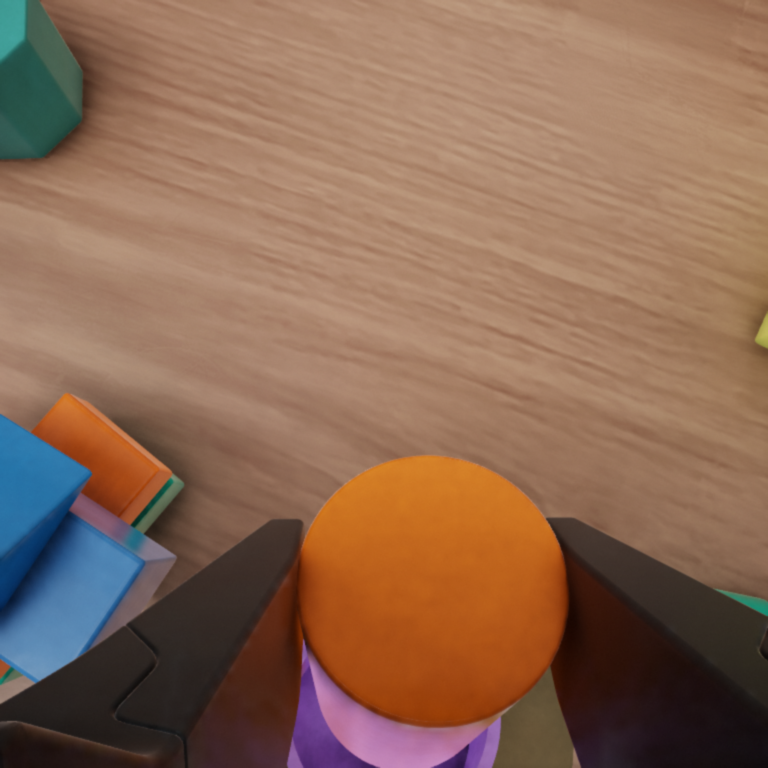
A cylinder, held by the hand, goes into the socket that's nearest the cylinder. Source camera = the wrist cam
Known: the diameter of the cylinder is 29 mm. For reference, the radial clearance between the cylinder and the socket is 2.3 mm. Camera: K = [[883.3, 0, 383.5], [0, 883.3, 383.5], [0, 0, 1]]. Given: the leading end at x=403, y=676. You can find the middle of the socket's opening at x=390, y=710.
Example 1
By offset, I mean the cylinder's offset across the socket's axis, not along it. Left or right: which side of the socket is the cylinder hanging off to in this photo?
right

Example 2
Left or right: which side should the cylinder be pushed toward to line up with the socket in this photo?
left

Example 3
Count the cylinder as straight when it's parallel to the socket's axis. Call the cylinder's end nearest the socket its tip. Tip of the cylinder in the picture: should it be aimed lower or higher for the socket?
lower

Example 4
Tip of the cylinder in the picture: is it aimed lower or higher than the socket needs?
higher

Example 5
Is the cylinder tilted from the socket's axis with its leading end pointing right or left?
right

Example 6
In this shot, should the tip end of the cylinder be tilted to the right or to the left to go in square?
It should be tilted to the left.

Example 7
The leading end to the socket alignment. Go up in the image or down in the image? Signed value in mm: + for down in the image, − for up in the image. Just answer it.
4.5

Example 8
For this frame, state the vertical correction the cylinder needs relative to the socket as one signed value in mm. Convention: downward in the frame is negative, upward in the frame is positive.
-4.5 mm
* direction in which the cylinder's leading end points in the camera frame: [-0.03, 0.46, 0.89]
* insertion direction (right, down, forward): [-0.13, 0.50, 0.86]

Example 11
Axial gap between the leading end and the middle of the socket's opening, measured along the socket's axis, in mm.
Hard to tell when looking along the axis: about 0 to 15 mm. A side view would help.
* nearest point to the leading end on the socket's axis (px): x=394, y=704
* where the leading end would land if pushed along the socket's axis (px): x=398, y=683
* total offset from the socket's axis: 4.7 mm
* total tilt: 6°
